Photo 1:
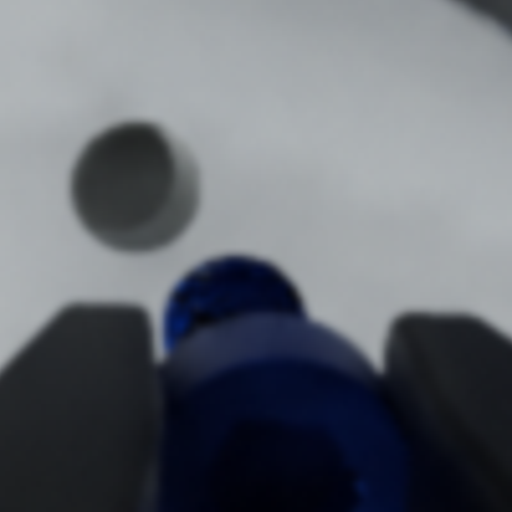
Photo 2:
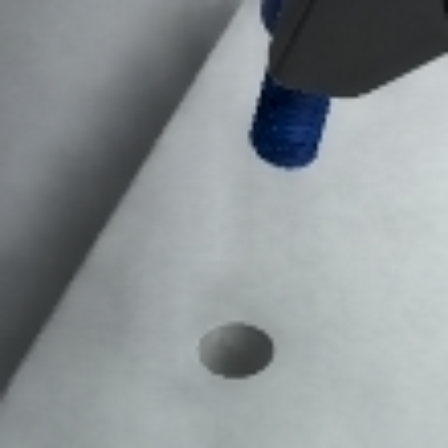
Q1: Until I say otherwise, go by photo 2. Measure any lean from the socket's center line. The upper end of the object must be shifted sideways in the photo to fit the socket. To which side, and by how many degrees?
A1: Left, 9°
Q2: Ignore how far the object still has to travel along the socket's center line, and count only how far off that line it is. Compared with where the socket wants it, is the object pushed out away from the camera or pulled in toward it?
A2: Pushed out
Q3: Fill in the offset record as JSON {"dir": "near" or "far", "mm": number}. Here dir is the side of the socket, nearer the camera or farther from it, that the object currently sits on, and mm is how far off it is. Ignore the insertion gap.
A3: {"dir": "far", "mm": 2.7}
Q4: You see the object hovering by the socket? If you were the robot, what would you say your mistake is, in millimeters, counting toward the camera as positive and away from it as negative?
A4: -2.7 mm
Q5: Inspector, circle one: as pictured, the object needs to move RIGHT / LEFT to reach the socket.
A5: Left
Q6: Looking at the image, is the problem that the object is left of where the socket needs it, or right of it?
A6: It's right of it.
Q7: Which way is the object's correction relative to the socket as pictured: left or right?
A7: Left
